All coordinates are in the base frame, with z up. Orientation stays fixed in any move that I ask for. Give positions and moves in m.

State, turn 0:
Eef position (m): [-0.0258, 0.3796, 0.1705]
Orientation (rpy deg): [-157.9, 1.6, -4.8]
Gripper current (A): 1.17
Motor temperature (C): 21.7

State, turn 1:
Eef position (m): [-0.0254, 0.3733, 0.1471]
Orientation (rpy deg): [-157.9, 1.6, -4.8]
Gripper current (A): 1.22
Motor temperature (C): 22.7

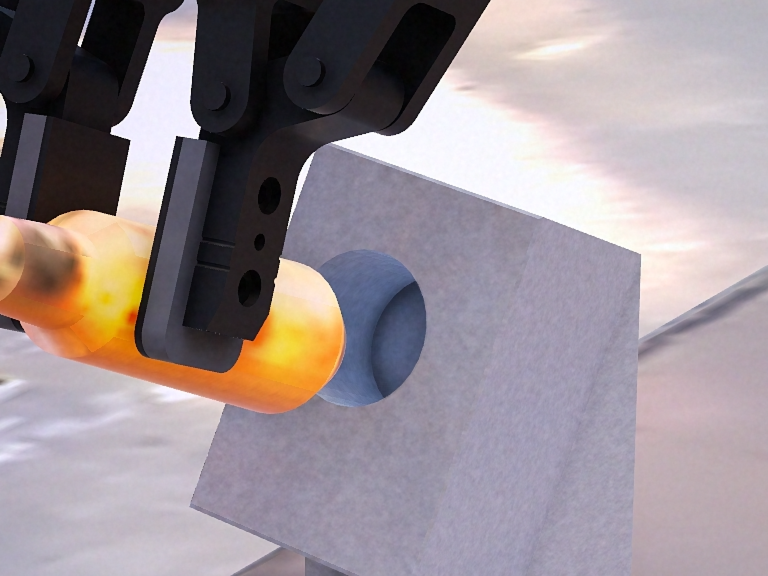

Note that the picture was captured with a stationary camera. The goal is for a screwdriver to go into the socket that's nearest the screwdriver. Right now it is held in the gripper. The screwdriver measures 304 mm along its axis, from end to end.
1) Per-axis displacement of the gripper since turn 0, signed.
[0.0004, -0.0063, -0.0234]
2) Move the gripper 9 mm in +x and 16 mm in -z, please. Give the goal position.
[-0.0164, 0.3733, 0.1311]
